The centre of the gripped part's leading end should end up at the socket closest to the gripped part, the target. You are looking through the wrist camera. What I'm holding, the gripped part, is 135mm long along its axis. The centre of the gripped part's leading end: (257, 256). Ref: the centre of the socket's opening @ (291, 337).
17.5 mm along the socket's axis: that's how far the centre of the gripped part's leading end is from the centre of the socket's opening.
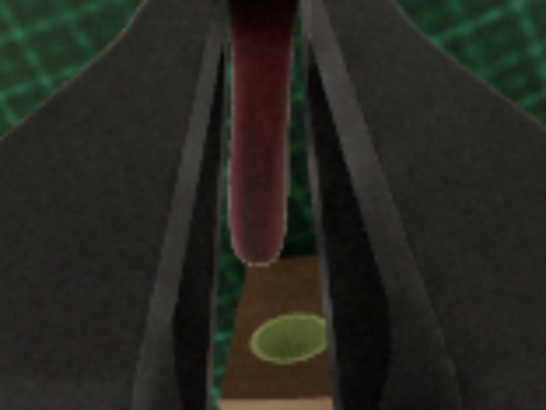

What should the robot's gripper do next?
Tilt the gripped part's tail end 9° to the left and 18° further from the camera, pivoting on its leading end. Shift the gripped part 2 mm to the right and 4 mm nearer to the camera. Then push it straight in.
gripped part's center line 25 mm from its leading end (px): (259, 172)
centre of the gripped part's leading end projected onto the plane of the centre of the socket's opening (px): (277, 323)
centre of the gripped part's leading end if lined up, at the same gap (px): (271, 270)
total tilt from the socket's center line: 20°
